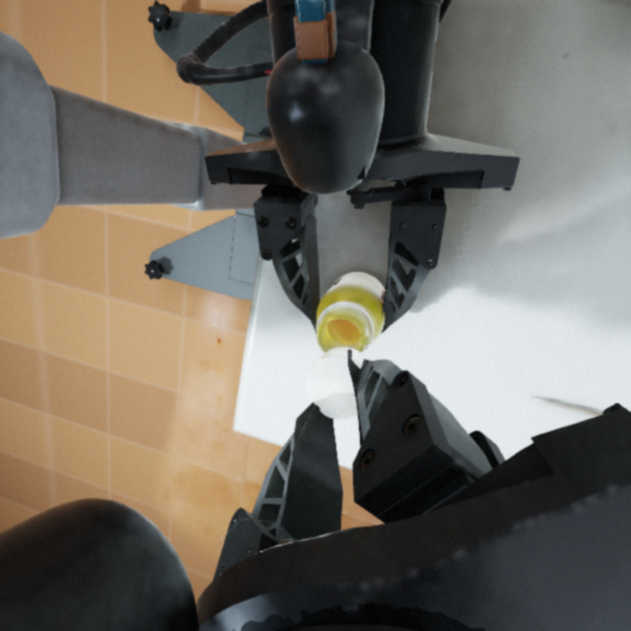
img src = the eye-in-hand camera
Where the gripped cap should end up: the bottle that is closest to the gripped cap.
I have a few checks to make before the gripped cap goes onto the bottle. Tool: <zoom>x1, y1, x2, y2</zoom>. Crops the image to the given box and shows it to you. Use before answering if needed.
<zoom>260, 240, 450, 430</zoom>
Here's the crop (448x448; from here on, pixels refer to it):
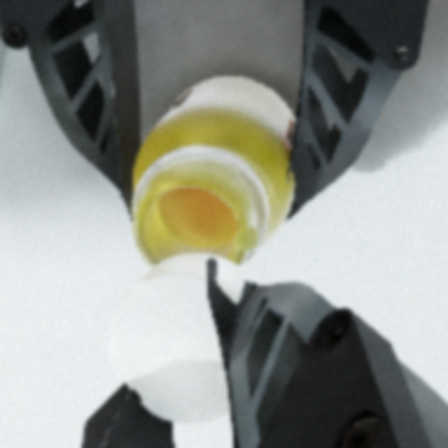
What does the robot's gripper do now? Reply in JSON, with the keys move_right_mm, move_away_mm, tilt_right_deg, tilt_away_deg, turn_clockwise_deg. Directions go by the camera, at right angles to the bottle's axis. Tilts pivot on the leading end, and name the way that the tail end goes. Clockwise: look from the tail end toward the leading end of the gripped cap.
{"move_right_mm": -8.1, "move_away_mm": -14.2, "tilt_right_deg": 7, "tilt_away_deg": 6, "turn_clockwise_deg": 0}
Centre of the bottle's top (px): (193, 235)
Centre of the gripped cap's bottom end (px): (200, 324)
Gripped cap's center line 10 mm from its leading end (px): (189, 340)
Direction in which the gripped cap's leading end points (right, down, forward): [0.31, -0.16, 0.94]
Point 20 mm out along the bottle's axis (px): (178, 271)
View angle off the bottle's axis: 23°
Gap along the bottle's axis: 10.6 mm
